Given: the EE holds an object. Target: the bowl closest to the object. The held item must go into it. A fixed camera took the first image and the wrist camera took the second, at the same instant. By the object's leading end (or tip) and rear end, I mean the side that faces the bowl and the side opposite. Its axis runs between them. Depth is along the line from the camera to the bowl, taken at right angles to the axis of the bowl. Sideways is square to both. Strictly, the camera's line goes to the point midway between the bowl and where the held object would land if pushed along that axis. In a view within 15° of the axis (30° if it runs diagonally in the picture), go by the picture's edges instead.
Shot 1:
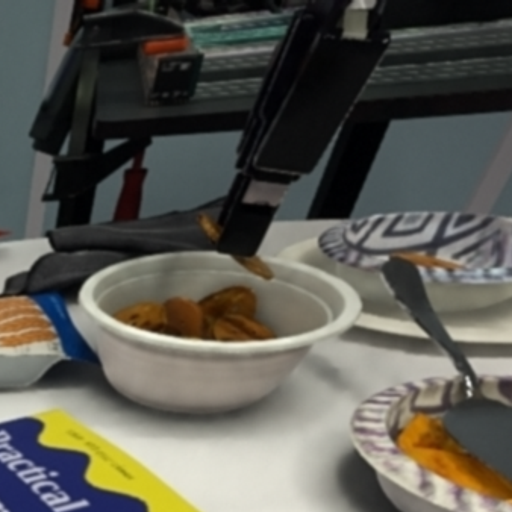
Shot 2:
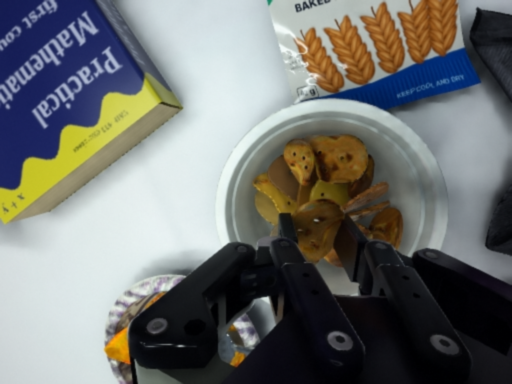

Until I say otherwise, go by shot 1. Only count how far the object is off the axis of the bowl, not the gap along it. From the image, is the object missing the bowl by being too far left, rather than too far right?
No
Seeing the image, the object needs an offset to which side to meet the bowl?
The left
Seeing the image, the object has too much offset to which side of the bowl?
The right
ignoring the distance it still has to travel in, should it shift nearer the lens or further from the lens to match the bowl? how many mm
further from the lens, 10 mm
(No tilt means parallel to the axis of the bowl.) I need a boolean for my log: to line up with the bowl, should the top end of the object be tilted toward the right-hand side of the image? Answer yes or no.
no
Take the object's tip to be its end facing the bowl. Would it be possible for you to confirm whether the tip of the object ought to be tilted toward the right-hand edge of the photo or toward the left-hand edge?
It ought to be tilted toward the right-hand edge.
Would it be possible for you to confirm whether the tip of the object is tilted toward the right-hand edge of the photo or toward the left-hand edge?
It is tilted toward the left-hand edge.
